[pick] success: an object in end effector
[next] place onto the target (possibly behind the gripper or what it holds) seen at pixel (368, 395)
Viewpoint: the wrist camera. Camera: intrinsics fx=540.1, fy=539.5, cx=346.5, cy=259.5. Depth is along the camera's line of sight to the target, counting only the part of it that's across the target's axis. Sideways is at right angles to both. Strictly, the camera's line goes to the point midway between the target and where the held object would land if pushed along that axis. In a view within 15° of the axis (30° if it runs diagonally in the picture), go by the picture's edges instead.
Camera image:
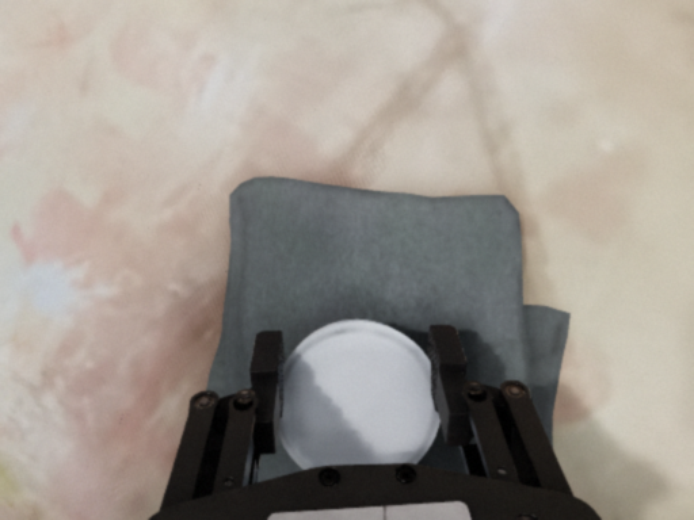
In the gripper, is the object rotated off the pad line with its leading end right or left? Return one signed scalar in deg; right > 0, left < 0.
-1

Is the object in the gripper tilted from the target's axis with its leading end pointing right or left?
Left

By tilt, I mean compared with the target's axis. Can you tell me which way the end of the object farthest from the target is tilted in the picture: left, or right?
Right

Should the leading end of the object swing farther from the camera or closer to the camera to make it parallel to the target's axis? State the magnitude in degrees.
10° closer

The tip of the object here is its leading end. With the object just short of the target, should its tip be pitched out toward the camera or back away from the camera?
Out toward the camera

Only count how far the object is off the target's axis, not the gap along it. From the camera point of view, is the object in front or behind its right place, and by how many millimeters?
In front, 4 mm

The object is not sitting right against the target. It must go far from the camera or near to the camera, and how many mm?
Far from the camera, by 4 mm.

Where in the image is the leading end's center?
(356, 395)

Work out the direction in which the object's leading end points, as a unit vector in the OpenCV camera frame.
[-0.03, -0.05, 1.00]

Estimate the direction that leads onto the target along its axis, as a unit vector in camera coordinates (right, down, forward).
[0.23, -0.10, 0.97]

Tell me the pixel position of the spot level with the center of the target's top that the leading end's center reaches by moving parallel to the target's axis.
(365, 380)
